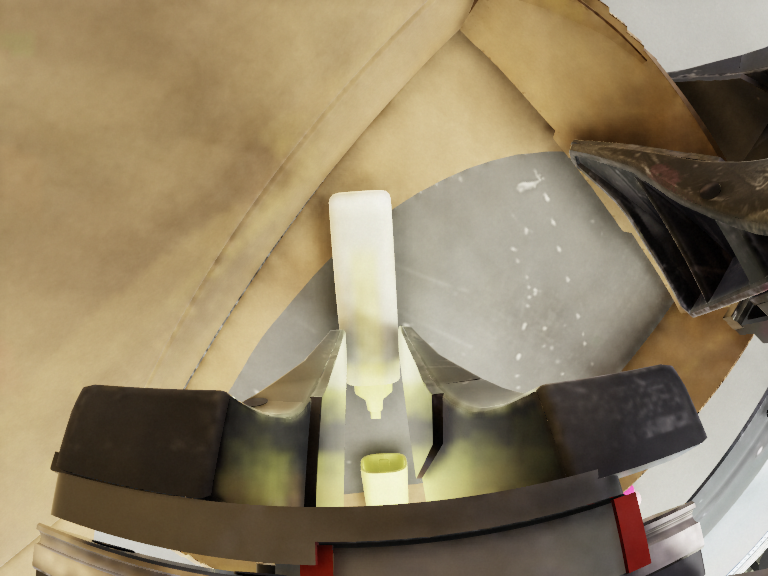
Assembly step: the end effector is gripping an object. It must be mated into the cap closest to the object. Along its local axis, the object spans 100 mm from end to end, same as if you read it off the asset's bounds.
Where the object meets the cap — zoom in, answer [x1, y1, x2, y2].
[290, 370, 480, 560]
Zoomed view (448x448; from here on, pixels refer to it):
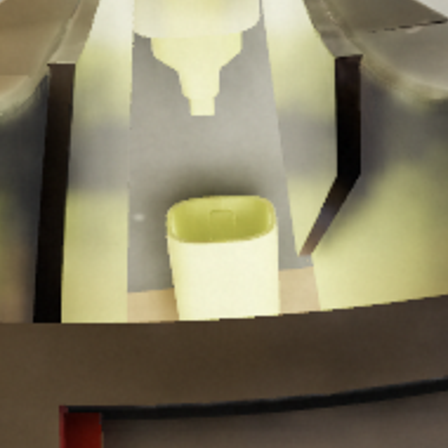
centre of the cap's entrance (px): (220, 219)
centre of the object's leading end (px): (202, 113)
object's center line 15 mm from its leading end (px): (197, 50)
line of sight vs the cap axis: 48°
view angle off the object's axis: 52°
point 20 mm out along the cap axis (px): (214, 147)
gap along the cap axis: 30.8 mm
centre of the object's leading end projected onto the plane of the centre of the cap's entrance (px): (213, 228)

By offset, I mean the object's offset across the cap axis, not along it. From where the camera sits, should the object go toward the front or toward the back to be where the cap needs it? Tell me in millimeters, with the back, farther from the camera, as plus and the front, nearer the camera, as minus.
+2.9 mm

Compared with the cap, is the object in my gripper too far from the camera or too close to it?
It's too close to the camera.
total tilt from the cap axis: 3°
